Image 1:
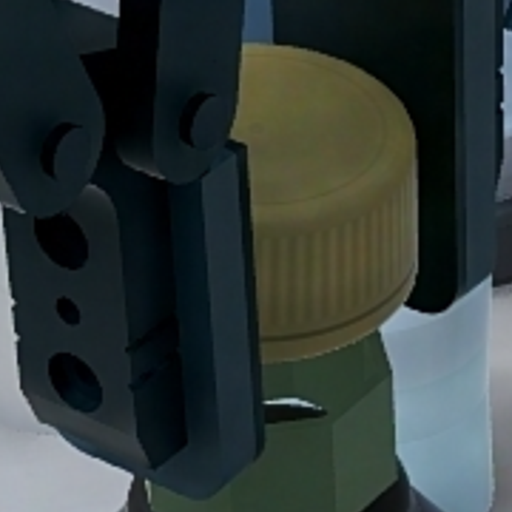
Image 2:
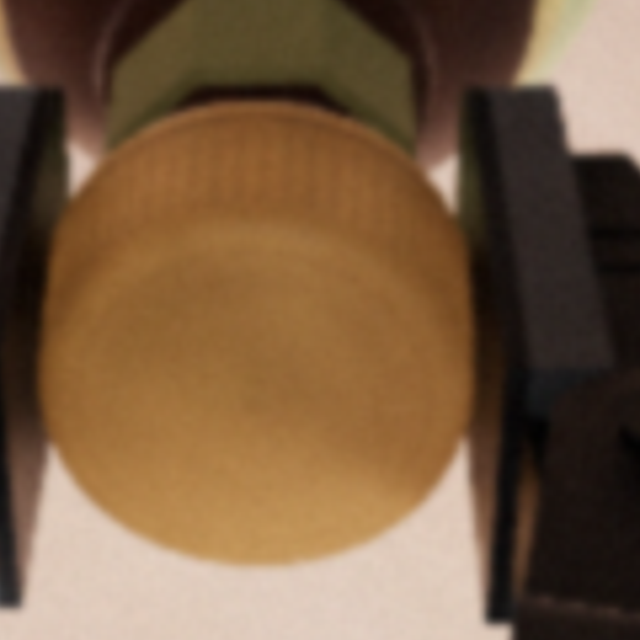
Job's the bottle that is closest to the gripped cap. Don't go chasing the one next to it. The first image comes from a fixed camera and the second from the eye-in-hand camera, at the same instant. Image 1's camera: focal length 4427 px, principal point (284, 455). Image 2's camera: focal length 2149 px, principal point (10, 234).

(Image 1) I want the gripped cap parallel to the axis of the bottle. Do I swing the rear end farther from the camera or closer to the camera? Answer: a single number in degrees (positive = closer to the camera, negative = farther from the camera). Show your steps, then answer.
Leading end at (252, 267)
10 mm back along its center line: (254, 183)
If it were straight, that would be at (247, 180)
The difference has a component of 3.2 px closer to the camera
At about 5.68 px/mm, that's 3.2 / 5.68 = 0.6 mm
Its rear end leans asin(0.6 / 10) = 3° that way, so its leading end points farther from the camera
Answer: -3
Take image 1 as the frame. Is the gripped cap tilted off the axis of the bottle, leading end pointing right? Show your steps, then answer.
Leading end at (252, 267)
10 mm back along its center line: (254, 183)
If it were straight, that would be at (247, 180)
The difference has a component of 6.9 px right
At about 10.5 px/mm, that's 6.9 / 10.5 = 0.7 mm
Its rear end leans asin(0.7 / 10) = 4° that way, so its leading end points left
Answer: No
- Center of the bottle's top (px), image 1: (261, 359)
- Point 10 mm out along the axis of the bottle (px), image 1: (256, 274)
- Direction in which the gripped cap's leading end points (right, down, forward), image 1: [-0.02, 0.77, 0.63]
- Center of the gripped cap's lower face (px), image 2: (257, 282)
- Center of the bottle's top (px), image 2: (259, 199)
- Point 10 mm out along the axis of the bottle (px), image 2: (257, 272)
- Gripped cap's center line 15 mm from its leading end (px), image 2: (253, 392)
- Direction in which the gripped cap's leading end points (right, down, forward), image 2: [0.12, -0.50, 0.86]
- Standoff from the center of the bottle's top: 10.7 mm
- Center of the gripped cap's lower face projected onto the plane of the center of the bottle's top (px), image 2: (259, 203)
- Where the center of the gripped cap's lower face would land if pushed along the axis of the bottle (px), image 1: (258, 358)
